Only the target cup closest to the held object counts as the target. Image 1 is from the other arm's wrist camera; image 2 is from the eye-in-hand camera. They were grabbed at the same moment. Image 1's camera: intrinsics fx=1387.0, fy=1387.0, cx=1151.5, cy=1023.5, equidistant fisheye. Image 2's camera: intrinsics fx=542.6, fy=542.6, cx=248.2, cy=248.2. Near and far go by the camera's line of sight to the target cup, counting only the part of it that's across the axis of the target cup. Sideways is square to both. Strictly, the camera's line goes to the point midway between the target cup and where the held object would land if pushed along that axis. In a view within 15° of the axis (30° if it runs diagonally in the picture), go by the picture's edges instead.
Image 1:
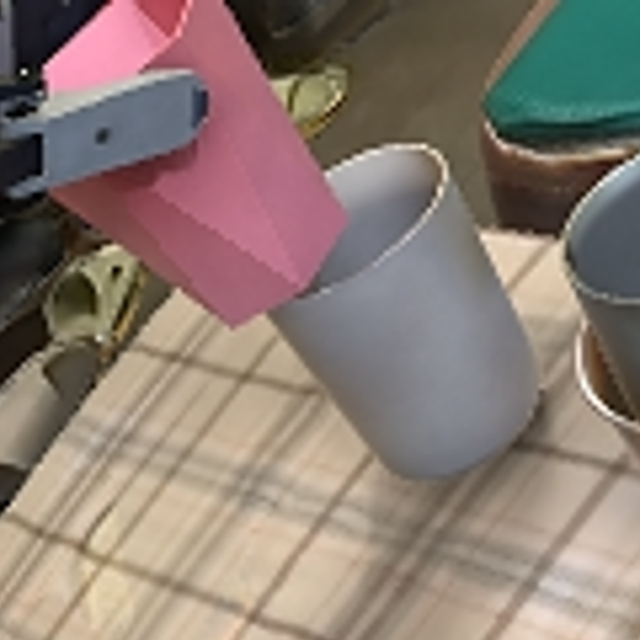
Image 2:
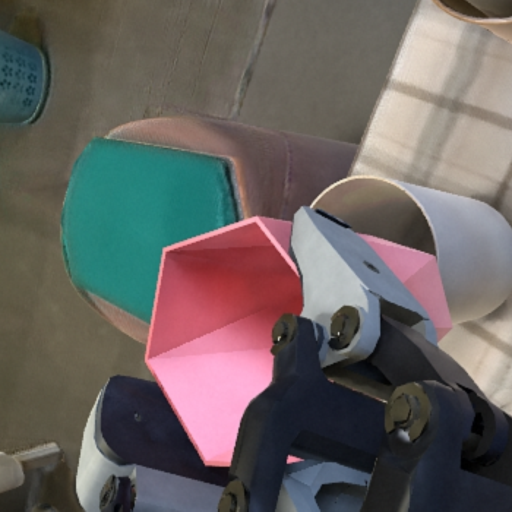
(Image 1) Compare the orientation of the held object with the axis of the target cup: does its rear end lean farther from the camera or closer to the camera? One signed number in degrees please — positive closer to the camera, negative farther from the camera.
1.5
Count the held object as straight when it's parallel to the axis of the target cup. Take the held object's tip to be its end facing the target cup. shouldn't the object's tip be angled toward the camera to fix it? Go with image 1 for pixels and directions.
yes
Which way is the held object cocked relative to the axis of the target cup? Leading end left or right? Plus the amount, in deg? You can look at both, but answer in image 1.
6.5° right
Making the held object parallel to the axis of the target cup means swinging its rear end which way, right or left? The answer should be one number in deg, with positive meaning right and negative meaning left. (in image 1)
6.5
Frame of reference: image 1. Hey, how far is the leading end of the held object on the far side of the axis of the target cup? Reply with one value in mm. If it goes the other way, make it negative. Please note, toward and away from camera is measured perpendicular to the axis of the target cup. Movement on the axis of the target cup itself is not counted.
-3
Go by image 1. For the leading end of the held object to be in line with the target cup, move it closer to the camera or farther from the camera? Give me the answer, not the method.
farther
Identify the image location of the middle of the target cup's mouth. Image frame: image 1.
x=342, y=220
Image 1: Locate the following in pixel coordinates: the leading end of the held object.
x=276, y=257
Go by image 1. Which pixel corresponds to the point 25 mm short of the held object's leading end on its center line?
x=233, y=209
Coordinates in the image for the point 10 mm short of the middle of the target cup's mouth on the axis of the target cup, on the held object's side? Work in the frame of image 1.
x=329, y=198
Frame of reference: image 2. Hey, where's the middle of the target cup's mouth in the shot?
x=359, y=259
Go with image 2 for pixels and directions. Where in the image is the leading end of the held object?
x=386, y=301
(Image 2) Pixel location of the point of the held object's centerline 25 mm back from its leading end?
x=357, y=310
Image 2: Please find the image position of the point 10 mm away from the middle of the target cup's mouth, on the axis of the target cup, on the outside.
x=345, y=259
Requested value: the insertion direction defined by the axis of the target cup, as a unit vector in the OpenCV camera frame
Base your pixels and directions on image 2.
[0.70, 0.02, 0.71]
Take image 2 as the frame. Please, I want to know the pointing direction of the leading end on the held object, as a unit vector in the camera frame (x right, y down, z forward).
[0.63, -0.05, 0.77]
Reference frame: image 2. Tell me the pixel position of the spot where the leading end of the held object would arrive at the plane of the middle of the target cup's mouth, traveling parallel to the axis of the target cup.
x=392, y=301
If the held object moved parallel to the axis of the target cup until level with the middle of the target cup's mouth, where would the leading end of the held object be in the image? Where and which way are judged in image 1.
x=282, y=268
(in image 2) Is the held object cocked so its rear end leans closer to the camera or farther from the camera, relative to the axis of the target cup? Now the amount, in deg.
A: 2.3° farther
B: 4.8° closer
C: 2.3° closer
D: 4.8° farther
B
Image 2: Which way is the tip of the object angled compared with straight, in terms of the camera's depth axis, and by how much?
Away from the camera, 4.8°
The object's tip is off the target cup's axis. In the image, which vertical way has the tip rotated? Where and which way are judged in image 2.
Up
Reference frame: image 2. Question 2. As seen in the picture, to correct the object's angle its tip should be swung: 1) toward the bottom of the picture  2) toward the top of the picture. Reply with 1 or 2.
1
